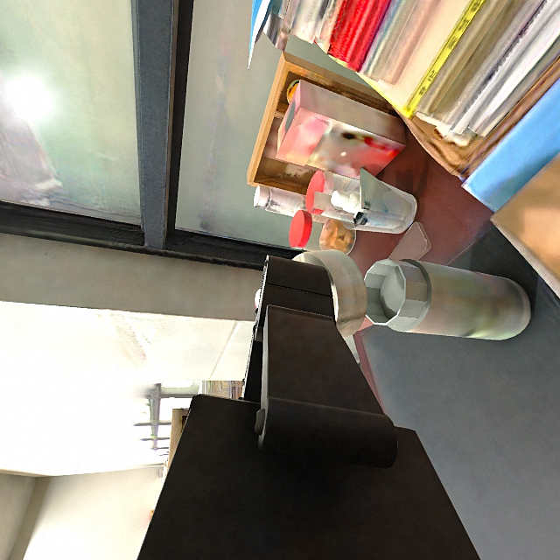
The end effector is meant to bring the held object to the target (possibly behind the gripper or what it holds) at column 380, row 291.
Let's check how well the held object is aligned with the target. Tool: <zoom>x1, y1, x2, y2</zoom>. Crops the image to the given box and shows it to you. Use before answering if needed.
<zoom>250, 200, 450, 400</zoom>
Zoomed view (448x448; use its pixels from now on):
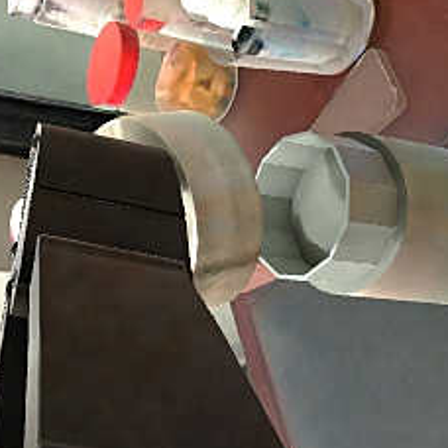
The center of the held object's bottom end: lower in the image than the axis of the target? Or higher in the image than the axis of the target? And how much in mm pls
6.5 mm lower
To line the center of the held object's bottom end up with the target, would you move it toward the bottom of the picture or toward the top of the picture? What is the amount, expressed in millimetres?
6.5 mm up
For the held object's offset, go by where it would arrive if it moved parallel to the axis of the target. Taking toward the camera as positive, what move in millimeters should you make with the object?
-18.5 mm
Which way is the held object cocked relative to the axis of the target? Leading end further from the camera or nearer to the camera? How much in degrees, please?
13° further
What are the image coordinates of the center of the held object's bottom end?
x=184, y=210
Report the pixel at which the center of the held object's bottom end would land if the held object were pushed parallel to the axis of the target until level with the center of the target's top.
x=327, y=228
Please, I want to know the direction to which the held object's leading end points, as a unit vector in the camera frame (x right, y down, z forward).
[0.85, -0.10, 0.52]
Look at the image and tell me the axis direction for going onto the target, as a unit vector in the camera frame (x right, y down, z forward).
[0.94, 0.13, 0.32]
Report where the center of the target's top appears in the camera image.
x=293, y=205
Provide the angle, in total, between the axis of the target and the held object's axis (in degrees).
18
